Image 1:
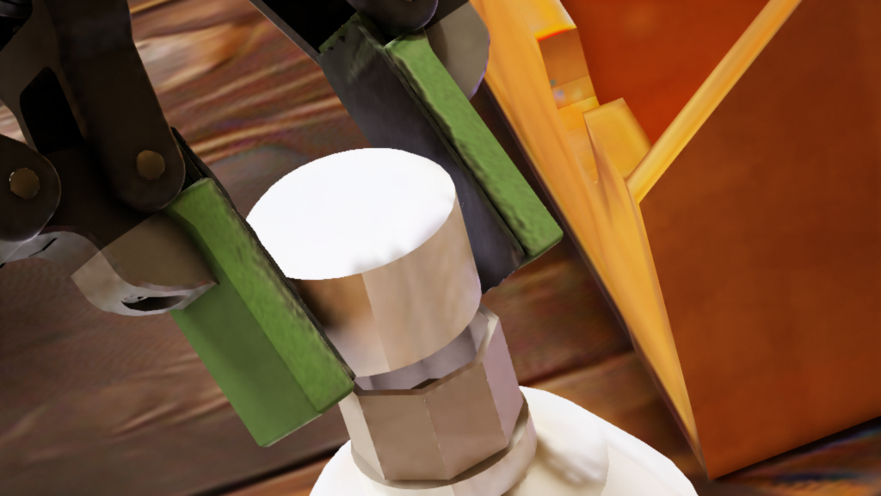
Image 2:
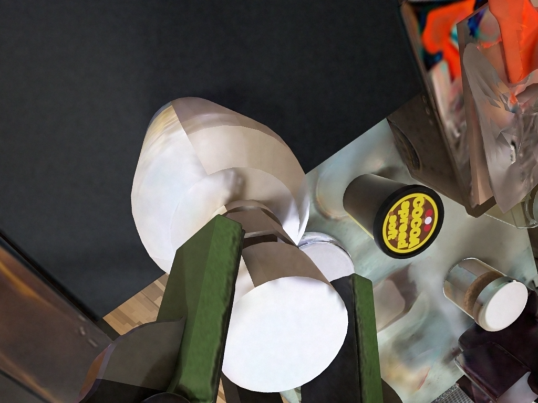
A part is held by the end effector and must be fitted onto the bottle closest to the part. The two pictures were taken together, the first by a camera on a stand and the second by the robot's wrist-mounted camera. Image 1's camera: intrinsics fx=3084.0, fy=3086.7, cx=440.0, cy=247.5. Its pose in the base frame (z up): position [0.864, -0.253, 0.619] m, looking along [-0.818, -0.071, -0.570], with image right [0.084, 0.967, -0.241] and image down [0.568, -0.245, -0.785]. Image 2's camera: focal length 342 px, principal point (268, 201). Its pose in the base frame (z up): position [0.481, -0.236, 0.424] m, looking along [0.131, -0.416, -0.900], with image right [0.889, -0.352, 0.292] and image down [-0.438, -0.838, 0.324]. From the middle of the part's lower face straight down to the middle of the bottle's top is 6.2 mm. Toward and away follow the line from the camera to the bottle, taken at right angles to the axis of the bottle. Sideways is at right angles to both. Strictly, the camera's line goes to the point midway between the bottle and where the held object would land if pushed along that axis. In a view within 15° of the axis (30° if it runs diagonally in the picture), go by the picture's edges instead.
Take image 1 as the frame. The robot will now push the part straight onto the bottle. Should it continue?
No. Shift the part 3.9 mm right and 1.6 mm toward the camera. Then slide it straight on.
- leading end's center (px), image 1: (376, 311)
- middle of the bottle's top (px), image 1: (412, 340)
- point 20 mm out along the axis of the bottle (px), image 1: (379, 238)
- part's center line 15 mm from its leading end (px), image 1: (353, 232)
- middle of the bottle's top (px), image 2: (258, 270)
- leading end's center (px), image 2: (265, 293)
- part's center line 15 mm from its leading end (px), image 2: (280, 327)
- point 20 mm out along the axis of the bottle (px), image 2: (279, 311)
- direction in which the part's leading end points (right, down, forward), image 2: [-0.26, -0.32, 0.91]
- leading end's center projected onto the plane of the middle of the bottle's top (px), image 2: (259, 282)
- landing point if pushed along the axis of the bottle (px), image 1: (386, 342)
